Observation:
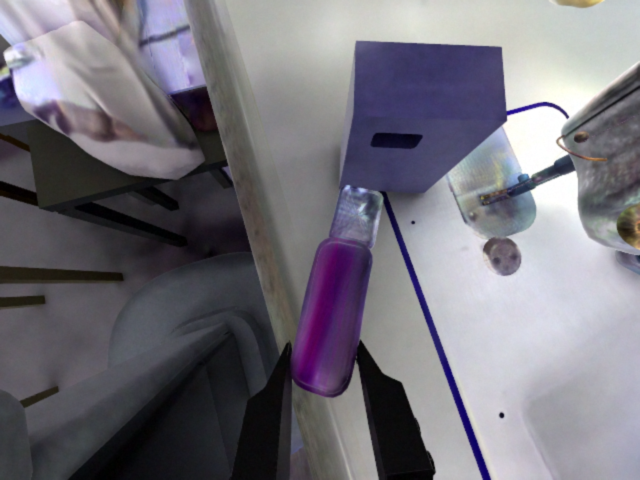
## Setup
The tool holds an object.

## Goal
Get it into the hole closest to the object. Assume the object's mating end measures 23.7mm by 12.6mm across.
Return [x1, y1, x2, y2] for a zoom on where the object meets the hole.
[220, 90, 500, 370]
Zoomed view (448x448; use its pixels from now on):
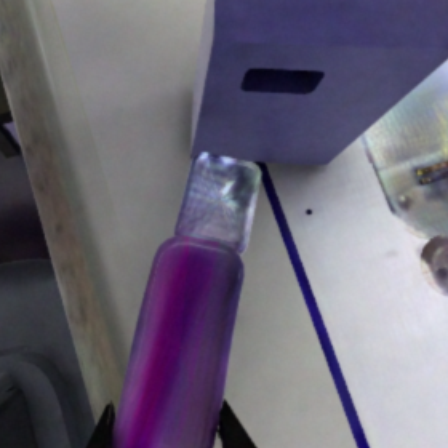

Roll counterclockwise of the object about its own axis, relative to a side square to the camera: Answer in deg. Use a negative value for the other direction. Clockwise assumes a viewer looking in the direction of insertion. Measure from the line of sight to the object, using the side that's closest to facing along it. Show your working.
Across its leading end, its midline runs from (195, 156) to (258, 169)
Square to the camera, that would run from (195, 156) to (258, 168)
So it's rolled about 2° clockwise
Answer: -2

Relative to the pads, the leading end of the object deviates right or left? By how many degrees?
right, 20 degrees

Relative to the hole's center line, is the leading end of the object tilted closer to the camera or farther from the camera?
farther

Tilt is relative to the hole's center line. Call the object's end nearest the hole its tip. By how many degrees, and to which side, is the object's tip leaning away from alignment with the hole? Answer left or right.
9 degrees, right

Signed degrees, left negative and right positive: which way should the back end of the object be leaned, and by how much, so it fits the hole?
+9°

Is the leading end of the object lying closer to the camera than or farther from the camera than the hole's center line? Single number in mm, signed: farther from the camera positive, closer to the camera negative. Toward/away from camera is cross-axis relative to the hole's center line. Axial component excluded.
4.4

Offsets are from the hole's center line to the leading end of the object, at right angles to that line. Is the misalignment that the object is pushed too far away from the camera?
Yes

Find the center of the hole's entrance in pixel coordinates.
(280, 81)

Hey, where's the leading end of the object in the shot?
(226, 162)

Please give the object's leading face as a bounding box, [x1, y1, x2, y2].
[194, 147, 262, 176]

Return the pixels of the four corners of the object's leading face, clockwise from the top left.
(197, 147), (262, 161), (254, 176), (194, 163)

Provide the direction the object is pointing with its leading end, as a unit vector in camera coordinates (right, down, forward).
[0.23, -0.94, 0.26]

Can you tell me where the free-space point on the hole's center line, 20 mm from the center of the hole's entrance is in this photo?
(280, 138)

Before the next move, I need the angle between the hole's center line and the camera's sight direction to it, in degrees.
60 degrees

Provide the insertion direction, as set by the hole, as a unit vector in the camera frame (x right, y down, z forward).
[0.05, -0.98, 0.17]

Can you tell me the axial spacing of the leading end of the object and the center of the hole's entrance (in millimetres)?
26.0 mm

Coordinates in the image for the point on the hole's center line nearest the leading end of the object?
(280, 156)

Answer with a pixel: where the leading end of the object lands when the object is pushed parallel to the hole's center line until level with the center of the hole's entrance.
(228, 91)
